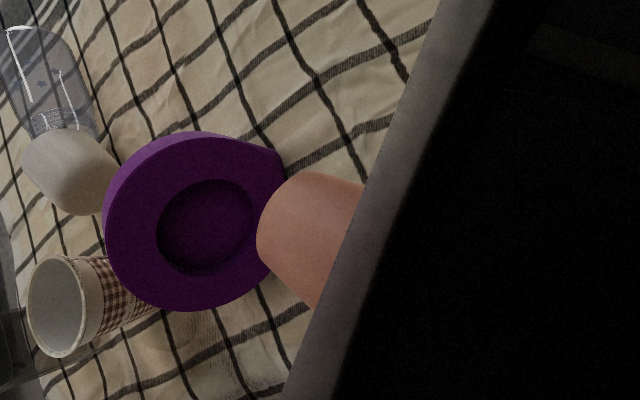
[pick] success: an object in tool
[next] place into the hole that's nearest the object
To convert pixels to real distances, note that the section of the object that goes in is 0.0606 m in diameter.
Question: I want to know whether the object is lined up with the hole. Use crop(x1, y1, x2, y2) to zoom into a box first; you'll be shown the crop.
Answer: crop(100, 20, 420, 340)
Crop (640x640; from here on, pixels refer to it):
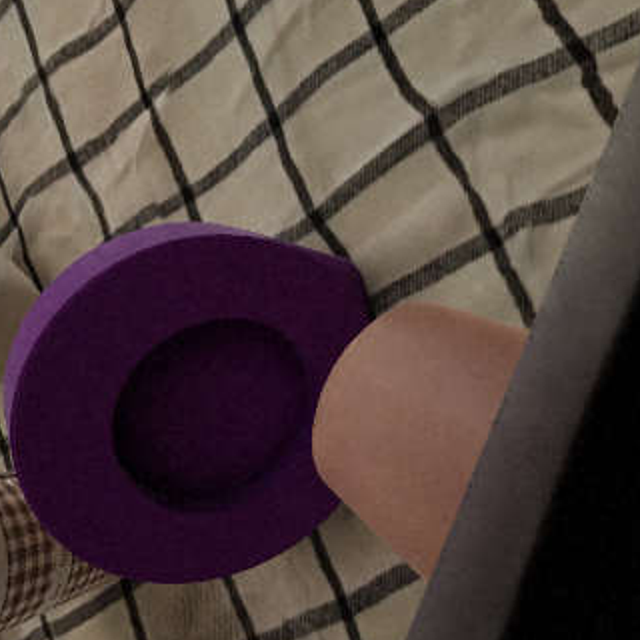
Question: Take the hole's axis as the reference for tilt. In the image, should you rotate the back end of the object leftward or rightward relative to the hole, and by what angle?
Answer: Leftward, 14°
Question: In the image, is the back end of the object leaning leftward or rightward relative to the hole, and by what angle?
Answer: Rightward, 14°
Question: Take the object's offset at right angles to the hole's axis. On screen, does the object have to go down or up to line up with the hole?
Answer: Down
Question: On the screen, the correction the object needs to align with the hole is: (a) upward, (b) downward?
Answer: (b) downward
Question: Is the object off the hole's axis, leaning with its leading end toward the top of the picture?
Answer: Yes
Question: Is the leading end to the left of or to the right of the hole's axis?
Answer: Right
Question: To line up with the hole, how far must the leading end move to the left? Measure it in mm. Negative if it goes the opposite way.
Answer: 35.1
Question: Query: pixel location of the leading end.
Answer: (392, 398)
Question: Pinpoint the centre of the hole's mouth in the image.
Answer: (224, 418)
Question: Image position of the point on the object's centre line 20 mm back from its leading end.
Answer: (445, 429)
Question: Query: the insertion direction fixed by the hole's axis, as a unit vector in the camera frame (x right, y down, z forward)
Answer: [-0.55, -0.28, 0.79]
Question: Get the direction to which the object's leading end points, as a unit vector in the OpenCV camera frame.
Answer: [-0.73, -0.37, 0.57]
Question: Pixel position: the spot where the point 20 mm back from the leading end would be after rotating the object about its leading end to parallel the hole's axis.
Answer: (431, 423)
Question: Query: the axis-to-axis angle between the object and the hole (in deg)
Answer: 17
